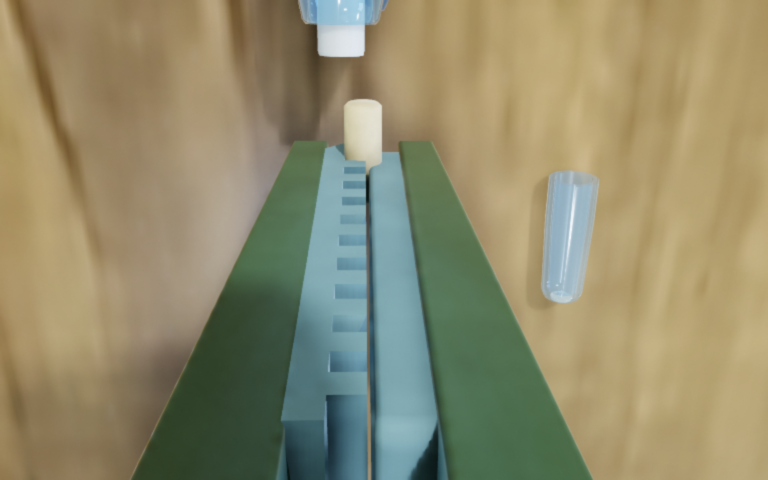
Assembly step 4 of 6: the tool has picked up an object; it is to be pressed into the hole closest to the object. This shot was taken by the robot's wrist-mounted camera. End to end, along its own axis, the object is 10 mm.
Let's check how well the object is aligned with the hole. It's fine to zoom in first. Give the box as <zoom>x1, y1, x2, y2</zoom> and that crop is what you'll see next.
<zoom>270, 20, 450, 200</zoom>
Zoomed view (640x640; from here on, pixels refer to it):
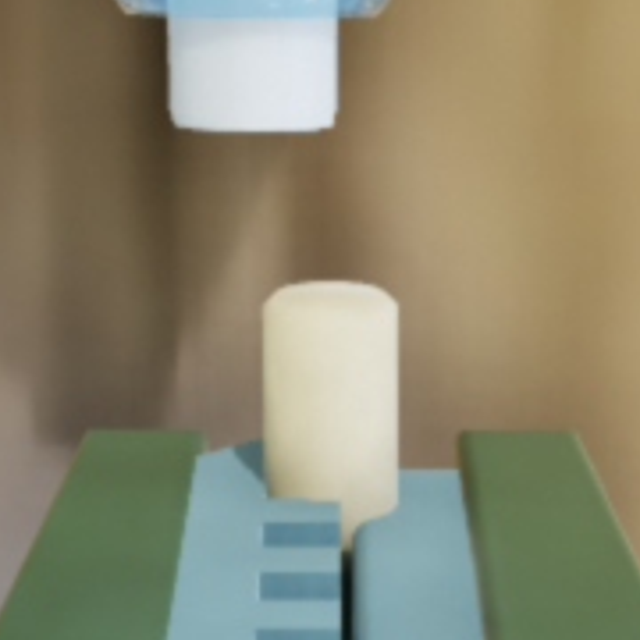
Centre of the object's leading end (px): (329, 295)
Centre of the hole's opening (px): (253, 124)
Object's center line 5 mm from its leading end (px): (331, 477)
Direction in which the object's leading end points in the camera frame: [0.00, -0.91, -0.41]
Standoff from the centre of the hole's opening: 4.3 mm
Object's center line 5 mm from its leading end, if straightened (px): (330, 482)

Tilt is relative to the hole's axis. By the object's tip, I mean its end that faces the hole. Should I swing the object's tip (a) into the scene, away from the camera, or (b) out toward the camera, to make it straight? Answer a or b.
a

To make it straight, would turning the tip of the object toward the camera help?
No
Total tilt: 6 degrees
